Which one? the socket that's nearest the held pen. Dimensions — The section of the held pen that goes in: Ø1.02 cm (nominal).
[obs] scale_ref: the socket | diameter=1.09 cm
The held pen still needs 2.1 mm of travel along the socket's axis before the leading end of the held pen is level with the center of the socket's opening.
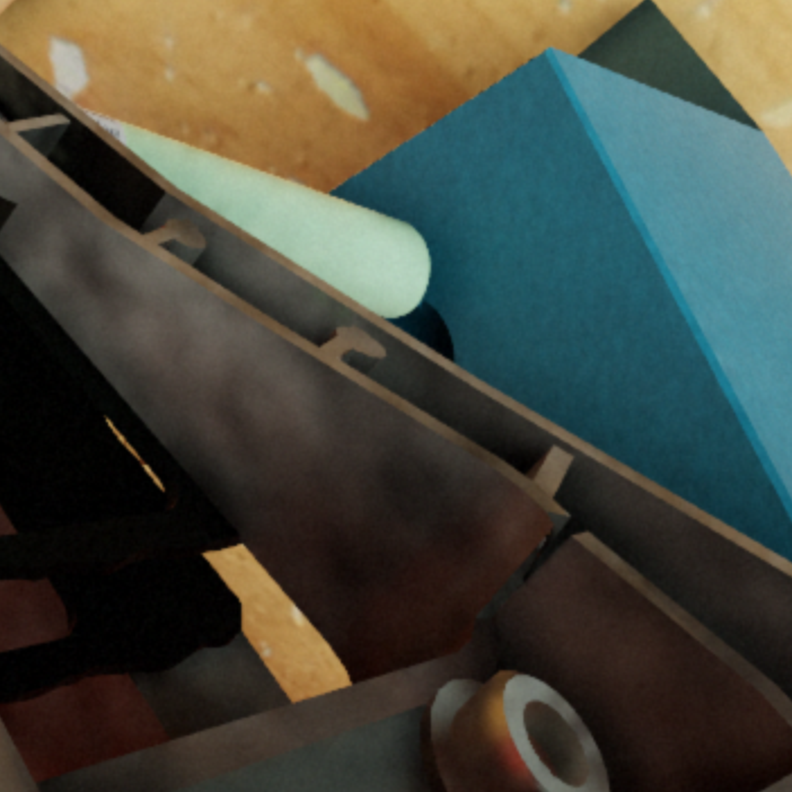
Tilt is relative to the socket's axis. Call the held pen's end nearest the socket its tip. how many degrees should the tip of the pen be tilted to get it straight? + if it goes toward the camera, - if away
-12°
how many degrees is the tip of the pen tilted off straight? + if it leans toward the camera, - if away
+12°
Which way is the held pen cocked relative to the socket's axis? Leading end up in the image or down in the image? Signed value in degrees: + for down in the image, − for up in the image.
6
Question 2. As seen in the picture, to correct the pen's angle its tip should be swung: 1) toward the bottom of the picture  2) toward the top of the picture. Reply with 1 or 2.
2
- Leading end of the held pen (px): [402, 271]
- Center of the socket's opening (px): [407, 353]
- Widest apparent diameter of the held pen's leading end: 98 px
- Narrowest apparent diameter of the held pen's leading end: 62 px
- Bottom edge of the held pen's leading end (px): [396, 320]
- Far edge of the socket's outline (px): [364, 346]
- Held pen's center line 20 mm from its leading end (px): [241, 221]
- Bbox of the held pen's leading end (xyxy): [372, 223, 435, 321]
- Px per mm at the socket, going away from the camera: 8.3
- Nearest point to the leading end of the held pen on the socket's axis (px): [394, 352]
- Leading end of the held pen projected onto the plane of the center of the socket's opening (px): [415, 273]
